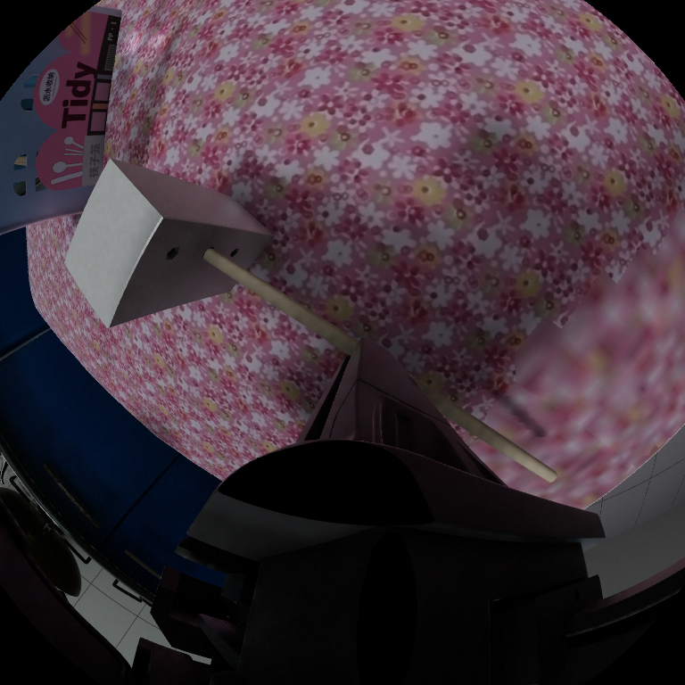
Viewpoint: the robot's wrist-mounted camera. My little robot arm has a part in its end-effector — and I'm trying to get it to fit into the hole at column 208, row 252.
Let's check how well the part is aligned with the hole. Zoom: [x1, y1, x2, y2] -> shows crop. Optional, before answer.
[170, 210, 290, 330]
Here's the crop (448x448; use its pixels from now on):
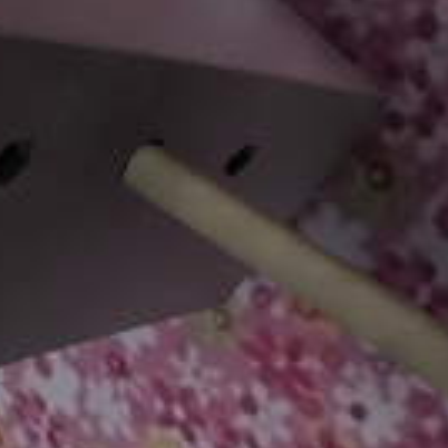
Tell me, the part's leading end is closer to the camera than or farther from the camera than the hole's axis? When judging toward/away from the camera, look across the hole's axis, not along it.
closer
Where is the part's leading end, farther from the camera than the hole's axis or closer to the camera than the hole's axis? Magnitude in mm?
7.5 mm closer
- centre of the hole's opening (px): x=142, y=161
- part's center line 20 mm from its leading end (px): x=316, y=276
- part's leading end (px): x=138, y=162
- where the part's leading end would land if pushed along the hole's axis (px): x=116, y=139
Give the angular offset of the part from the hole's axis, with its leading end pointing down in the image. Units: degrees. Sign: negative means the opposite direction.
11
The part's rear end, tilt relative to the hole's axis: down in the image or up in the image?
up
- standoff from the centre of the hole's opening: 3.2 mm
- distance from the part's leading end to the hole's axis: 7.5 mm
